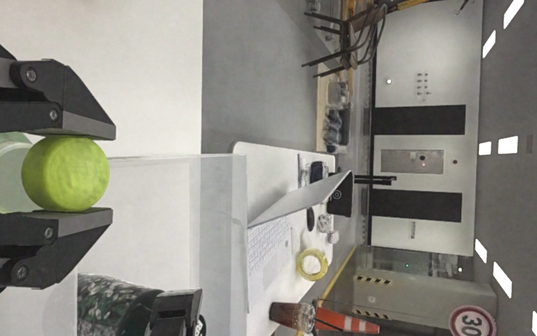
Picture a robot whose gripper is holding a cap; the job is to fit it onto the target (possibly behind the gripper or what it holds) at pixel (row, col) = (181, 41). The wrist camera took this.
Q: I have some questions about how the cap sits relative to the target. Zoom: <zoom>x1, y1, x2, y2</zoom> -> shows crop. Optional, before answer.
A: <zoom>0, 70, 160, 230</zoom>
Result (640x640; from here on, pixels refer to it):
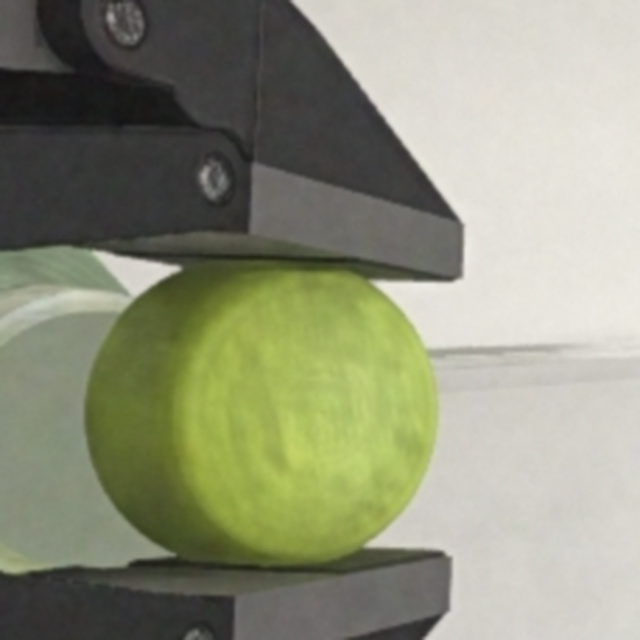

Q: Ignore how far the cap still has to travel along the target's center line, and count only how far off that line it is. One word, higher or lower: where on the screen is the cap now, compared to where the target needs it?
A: higher

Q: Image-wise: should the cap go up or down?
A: Down

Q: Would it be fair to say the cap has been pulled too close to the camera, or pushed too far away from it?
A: pushed

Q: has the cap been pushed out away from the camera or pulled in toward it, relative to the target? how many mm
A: pushed out away from the camera, 5.0 mm

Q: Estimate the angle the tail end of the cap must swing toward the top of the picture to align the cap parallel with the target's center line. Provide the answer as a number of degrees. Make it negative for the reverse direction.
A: -1

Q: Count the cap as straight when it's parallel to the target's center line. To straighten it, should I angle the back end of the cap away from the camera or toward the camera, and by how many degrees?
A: Away from the camera, 3 degrees

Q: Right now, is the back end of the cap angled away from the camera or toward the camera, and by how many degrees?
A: Toward the camera, 3 degrees

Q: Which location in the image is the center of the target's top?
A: (164, 443)

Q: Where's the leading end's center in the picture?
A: (242, 412)

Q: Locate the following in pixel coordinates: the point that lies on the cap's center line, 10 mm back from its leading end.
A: (310, 412)

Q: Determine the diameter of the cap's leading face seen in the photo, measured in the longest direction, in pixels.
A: 307 px

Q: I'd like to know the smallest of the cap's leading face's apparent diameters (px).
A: 290 px

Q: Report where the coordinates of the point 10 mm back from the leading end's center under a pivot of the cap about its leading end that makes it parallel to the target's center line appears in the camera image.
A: (315, 415)

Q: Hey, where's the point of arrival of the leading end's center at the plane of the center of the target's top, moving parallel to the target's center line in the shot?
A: (214, 410)

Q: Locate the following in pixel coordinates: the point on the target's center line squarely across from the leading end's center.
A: (192, 445)
